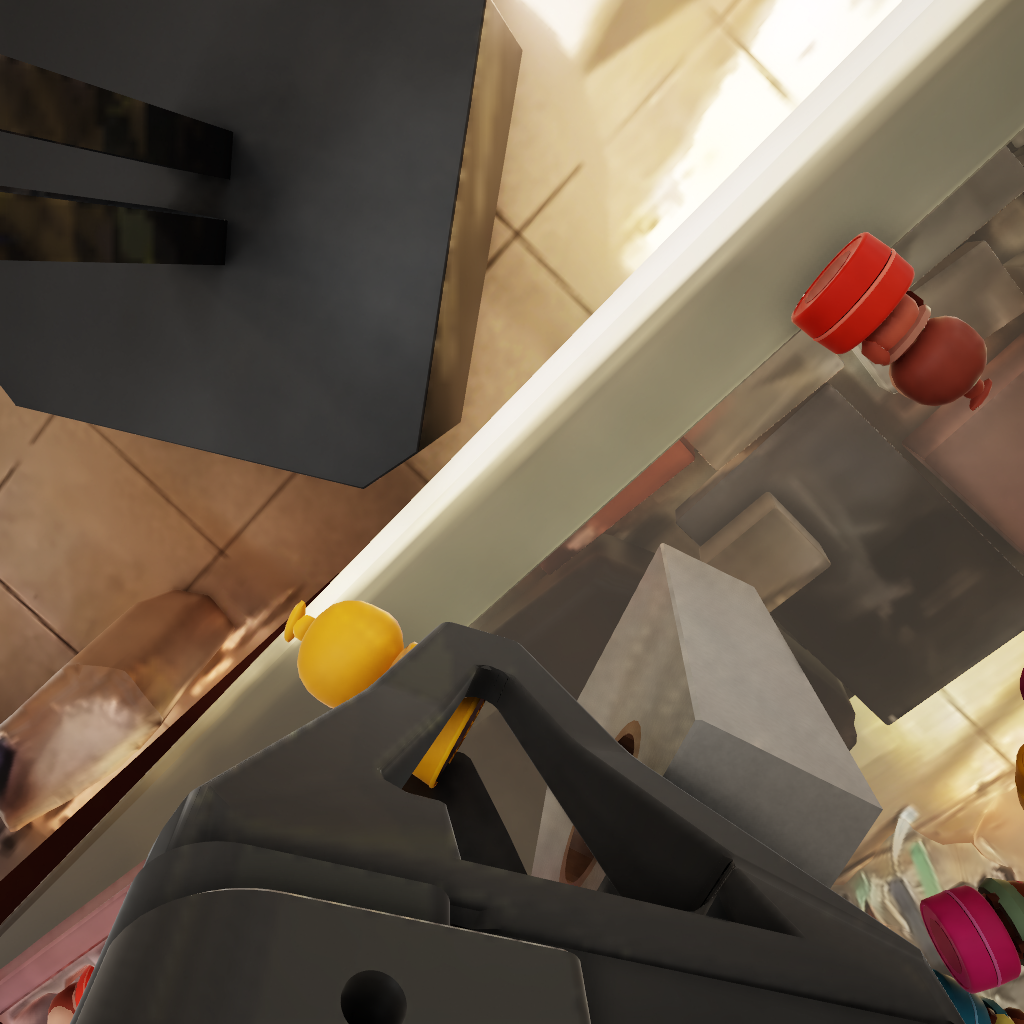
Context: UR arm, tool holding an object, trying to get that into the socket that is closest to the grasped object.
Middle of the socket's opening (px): [599, 805]
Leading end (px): [468, 725]
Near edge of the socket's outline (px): [615, 814]
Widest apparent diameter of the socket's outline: 161 px
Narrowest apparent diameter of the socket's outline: 33 px
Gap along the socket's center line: 2.53 cm
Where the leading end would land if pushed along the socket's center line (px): [606, 794]
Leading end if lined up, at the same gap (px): [463, 737]
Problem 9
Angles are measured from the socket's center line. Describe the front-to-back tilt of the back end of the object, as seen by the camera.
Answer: Leaning away from the camera
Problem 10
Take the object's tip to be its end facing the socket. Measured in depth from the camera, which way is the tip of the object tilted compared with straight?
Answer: Toward the camera
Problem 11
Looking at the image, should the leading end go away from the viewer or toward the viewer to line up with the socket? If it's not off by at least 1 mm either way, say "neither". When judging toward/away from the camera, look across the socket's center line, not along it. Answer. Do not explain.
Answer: Away
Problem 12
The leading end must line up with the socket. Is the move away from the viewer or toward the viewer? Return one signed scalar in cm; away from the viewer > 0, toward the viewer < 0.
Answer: 0.18
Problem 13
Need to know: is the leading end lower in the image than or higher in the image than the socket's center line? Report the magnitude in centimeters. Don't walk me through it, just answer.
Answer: Higher, 0.21 cm
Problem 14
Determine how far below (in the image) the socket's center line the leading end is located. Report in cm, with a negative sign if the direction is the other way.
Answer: -0.21
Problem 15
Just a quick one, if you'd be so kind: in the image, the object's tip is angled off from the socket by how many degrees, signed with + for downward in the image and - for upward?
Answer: +4°
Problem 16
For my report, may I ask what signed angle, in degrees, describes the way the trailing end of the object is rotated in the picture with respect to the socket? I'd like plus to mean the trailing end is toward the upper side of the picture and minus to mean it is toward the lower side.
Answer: +4°
